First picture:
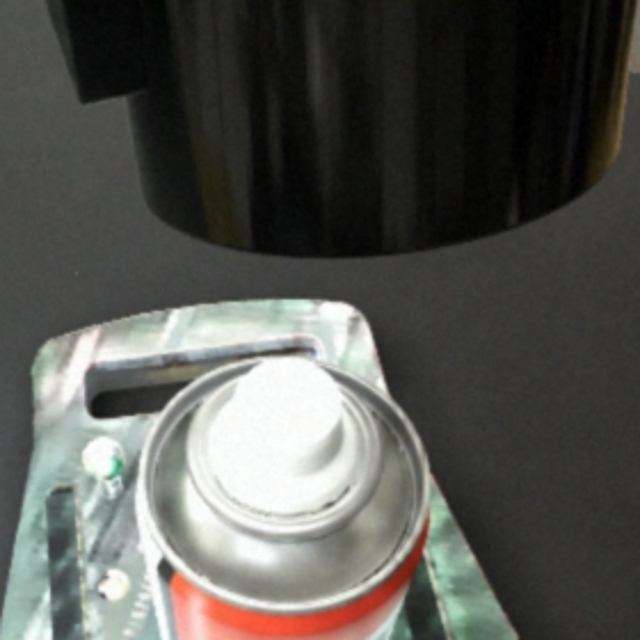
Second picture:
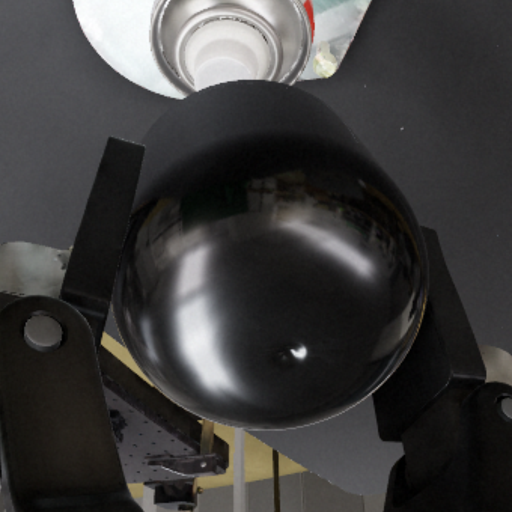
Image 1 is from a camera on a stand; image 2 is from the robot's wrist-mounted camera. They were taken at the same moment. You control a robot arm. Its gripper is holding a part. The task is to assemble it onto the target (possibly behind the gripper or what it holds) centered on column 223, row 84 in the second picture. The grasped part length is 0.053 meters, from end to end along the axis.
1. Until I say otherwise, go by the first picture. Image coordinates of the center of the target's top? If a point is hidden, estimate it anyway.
[288, 399]
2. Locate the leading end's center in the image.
[365, 148]
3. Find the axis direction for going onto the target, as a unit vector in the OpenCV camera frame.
[0.08, 0.51, 0.85]
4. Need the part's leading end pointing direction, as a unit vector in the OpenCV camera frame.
[0.16, 0.78, 0.60]
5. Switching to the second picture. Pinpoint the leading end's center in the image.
[249, 200]
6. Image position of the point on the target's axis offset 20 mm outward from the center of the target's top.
[217, 128]
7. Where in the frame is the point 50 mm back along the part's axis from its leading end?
[286, 343]
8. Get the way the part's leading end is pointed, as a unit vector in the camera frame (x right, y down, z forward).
[-0.23, -0.31, 0.92]
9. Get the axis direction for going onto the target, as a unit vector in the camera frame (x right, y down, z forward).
[-0.08, -0.62, 0.78]
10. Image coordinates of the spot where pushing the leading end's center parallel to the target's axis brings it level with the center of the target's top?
[255, 85]
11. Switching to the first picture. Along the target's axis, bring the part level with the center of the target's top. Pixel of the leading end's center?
[333, 371]
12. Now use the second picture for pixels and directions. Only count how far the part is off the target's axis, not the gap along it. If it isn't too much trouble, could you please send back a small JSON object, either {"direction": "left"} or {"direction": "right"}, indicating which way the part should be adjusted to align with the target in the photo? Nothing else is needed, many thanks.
{"direction": "left"}
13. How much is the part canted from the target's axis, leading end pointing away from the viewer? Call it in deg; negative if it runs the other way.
21
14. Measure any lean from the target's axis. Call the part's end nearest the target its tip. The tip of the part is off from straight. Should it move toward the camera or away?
toward
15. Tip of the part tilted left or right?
Left
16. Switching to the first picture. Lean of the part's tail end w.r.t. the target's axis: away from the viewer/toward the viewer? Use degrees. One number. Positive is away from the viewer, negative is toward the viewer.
20
